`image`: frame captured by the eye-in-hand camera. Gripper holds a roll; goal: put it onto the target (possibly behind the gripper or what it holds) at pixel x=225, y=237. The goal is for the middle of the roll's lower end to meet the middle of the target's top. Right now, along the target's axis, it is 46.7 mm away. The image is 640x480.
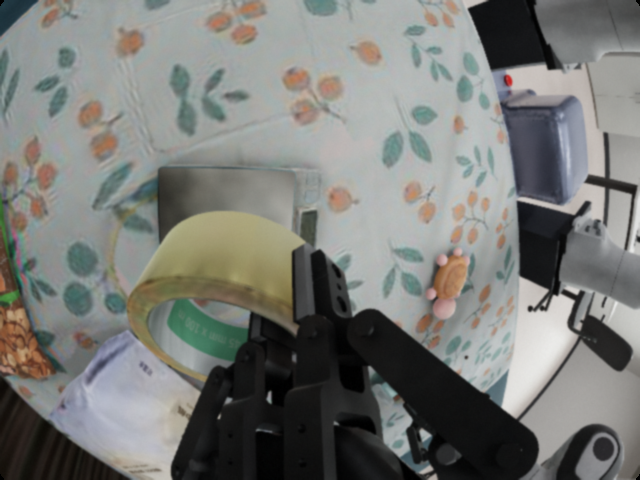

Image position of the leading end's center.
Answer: x=240, y=286
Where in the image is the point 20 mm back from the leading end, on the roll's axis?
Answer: x=233, y=314
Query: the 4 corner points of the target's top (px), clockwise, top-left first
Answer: x=157, y=166, x=297, y=170, x=289, y=295, x=165, y=300
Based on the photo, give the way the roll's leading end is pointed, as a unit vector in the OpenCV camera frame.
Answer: [-0.01, -0.60, 0.80]
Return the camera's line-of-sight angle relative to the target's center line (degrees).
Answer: 15.4
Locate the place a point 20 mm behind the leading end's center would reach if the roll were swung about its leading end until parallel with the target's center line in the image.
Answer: x=243, y=303
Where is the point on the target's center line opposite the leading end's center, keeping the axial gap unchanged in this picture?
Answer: x=227, y=259
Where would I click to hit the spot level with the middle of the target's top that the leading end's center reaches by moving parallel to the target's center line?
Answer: x=235, y=258
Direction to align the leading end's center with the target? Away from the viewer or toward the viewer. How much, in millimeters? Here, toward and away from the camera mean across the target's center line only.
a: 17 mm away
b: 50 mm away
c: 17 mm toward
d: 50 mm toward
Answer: c
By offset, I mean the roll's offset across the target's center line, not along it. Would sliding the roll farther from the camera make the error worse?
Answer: Yes
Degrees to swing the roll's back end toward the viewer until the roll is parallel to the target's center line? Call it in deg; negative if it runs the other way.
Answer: 21.0
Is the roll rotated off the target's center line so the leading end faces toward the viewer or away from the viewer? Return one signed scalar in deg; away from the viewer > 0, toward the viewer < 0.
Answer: -21.0
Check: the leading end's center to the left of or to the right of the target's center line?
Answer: right
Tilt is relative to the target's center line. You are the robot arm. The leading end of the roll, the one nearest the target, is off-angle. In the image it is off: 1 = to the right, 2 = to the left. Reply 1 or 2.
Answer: 1
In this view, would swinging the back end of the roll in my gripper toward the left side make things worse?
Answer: Yes
